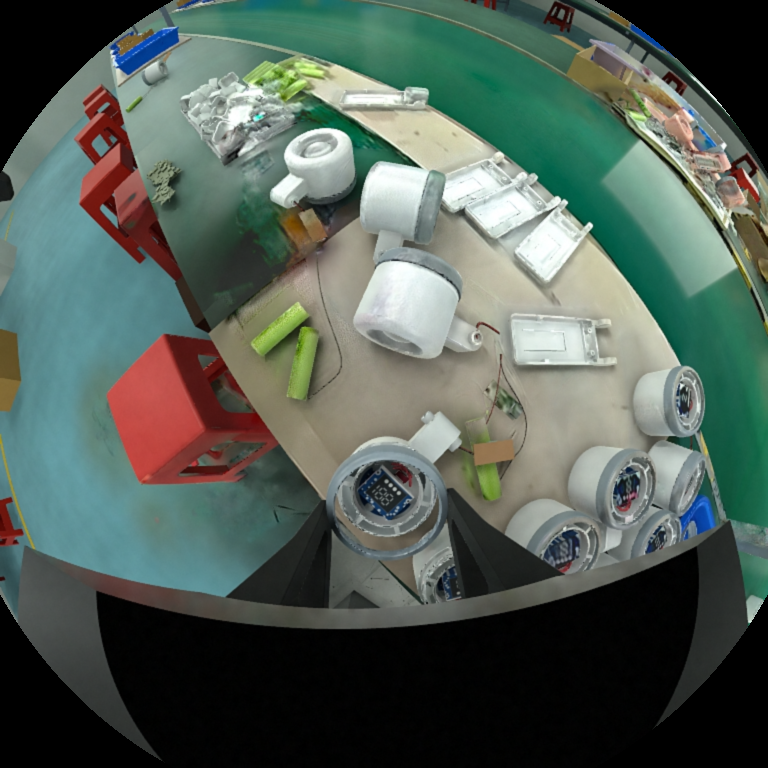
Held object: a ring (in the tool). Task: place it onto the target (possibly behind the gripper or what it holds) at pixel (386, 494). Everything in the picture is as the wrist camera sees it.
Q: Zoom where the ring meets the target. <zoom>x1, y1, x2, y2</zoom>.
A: <zoom>310, 420, 480, 590</zoom>
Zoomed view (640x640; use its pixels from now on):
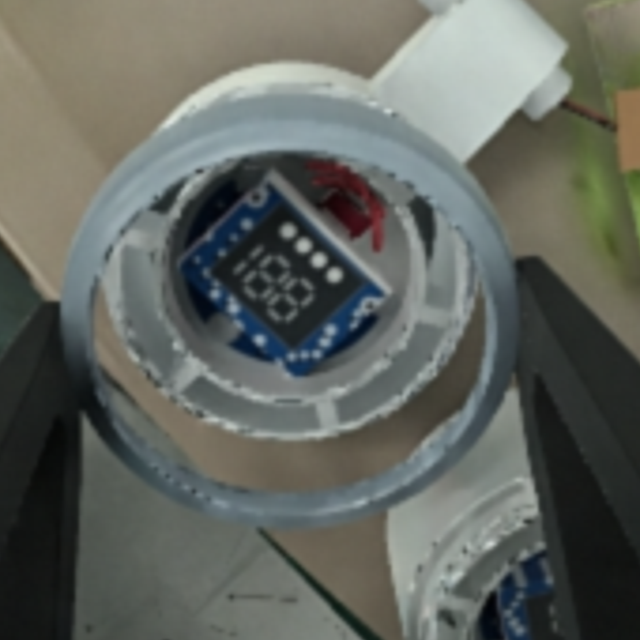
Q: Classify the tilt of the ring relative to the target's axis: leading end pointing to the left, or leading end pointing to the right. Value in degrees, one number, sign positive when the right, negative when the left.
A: 0
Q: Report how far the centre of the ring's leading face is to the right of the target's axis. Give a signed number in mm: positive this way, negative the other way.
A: 0
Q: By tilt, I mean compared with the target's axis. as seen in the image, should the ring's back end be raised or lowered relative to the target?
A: it should be raised.
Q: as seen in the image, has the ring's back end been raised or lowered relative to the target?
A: it's been lowered.
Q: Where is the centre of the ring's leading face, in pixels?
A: [290, 311]
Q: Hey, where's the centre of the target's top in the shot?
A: [289, 280]
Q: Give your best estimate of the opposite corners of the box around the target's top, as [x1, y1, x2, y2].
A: [113, 106, 466, 440]
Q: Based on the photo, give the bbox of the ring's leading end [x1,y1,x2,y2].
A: [66, 93, 514, 499]
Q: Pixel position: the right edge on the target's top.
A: [467, 277]
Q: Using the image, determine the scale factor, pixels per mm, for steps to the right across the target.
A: 6.9
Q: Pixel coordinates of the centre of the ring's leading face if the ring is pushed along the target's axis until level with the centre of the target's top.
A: [290, 282]
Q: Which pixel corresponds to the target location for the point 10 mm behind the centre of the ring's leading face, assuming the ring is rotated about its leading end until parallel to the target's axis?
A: [290, 333]
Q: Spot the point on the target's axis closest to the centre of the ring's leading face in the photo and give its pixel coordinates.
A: [289, 308]
